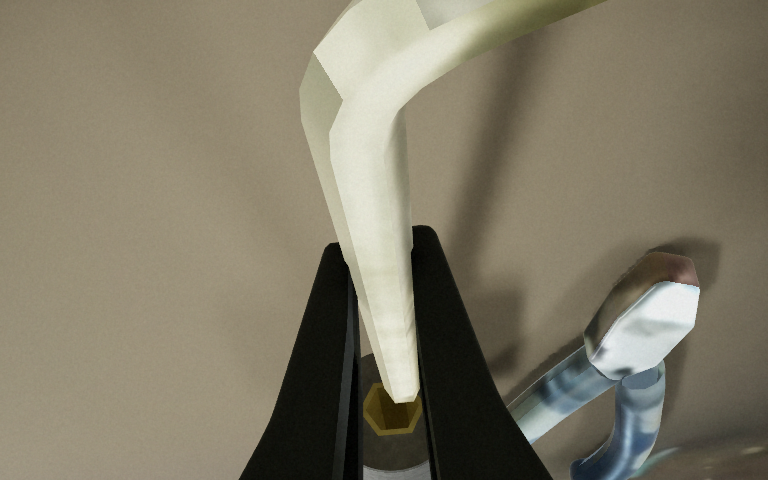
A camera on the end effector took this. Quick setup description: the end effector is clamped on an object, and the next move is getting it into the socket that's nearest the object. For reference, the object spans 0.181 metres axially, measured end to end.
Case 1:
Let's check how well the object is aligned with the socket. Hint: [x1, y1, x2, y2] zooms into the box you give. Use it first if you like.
[310, 320, 470, 480]
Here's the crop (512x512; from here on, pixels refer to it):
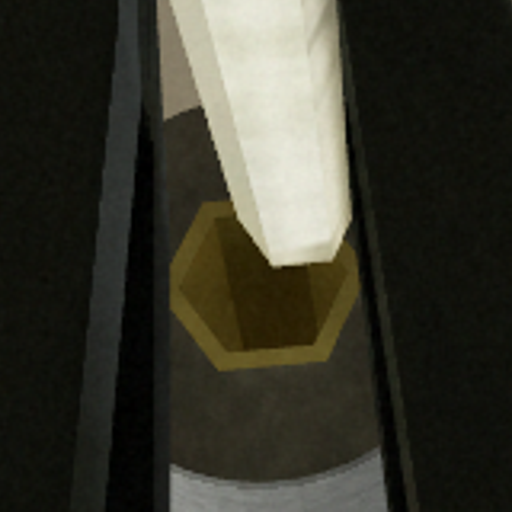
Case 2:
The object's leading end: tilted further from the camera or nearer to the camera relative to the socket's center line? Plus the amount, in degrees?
further, 16°
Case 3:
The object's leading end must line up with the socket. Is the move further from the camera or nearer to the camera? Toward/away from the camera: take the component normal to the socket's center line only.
nearer
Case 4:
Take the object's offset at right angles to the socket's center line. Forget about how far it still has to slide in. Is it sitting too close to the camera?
No
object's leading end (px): (297, 211)
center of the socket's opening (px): (263, 280)
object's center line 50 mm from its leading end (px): (275, 81)
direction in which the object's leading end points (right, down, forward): [0.05, 0.32, 0.95]
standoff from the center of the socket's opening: 7 mm
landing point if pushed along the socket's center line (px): (303, 248)
